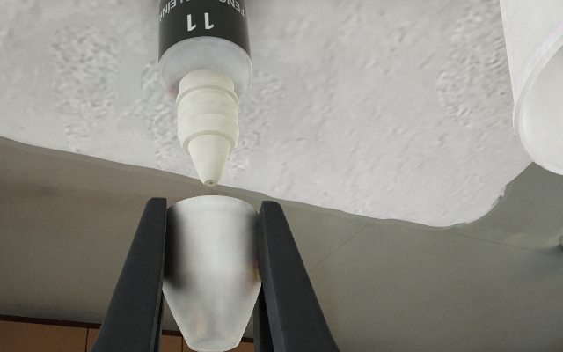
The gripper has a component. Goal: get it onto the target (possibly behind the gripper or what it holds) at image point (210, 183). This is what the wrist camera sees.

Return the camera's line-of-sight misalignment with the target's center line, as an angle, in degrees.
58
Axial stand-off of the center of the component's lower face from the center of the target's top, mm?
10 mm
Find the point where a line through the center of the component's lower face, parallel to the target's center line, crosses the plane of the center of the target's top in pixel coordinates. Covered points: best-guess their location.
(209, 177)
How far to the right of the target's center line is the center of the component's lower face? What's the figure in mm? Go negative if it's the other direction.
0
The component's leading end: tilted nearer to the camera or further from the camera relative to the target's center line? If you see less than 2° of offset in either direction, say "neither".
neither
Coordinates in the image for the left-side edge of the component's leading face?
(160, 220)
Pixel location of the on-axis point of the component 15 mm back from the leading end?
(212, 289)
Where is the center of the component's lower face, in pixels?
(210, 218)
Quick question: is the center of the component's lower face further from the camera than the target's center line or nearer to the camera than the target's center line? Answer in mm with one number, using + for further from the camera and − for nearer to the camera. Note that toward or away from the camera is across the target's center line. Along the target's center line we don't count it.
-2
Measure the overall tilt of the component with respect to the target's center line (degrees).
1
